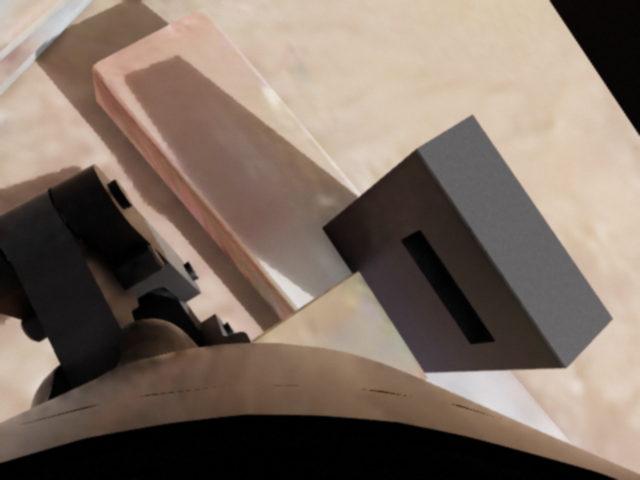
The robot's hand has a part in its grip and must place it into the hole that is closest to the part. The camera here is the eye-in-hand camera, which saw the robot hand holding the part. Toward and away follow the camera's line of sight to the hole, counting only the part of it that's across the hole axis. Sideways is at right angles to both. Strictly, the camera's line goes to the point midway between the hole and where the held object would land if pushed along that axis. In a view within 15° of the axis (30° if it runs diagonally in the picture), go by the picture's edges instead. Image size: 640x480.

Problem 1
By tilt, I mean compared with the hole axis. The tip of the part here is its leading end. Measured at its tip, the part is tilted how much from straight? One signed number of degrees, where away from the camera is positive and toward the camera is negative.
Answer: +5°

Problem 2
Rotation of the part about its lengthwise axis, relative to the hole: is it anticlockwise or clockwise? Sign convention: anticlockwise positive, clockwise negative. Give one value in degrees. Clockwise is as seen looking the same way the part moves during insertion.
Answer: 0
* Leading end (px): (385, 326)
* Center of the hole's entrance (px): (446, 288)
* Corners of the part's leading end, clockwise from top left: (345, 277), (358, 270), (428, 378), (411, 380)

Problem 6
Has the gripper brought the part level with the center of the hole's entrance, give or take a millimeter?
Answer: No
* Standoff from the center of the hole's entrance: 33 mm
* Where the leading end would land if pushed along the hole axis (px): (441, 282)
